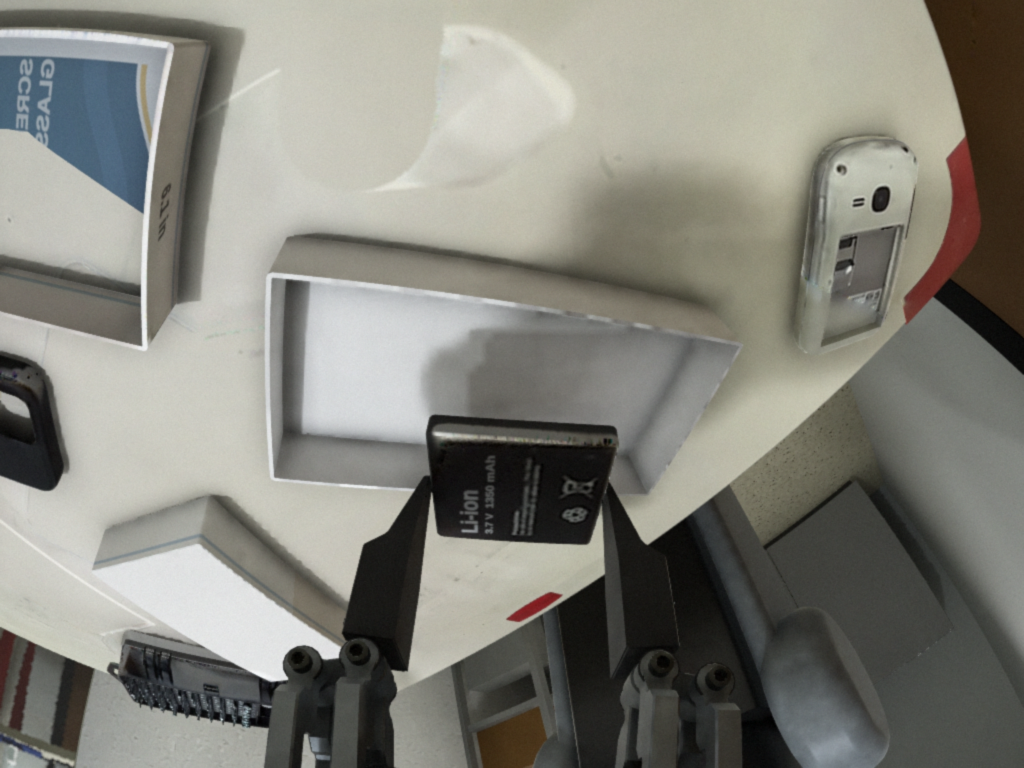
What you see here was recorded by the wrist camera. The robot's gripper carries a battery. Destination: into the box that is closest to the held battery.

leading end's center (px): [518, 478]
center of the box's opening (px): [507, 414]
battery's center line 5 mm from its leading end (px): [518, 491]
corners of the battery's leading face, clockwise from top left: [428, 412], [618, 424], [588, 527], [438, 518]
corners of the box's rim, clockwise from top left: [268, 273], [739, 346], [648, 494], [274, 478]
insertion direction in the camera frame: [-0.19, -0.62, 0.76]
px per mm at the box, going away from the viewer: 2.1
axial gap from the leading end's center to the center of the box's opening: 24 mm
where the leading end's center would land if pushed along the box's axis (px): [504, 426]

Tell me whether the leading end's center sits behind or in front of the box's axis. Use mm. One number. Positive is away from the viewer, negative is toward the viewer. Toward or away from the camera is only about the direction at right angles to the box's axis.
5

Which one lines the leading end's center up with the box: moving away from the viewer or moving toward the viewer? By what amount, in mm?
5 mm toward

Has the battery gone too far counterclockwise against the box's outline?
Yes

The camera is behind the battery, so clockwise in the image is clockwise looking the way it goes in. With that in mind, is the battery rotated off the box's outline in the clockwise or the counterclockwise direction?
It's rotated off in the counterclockwise direction.

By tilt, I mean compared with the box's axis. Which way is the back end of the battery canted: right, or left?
It's canted left.

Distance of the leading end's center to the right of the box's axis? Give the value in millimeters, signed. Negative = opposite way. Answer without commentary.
-2
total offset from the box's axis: 6 mm
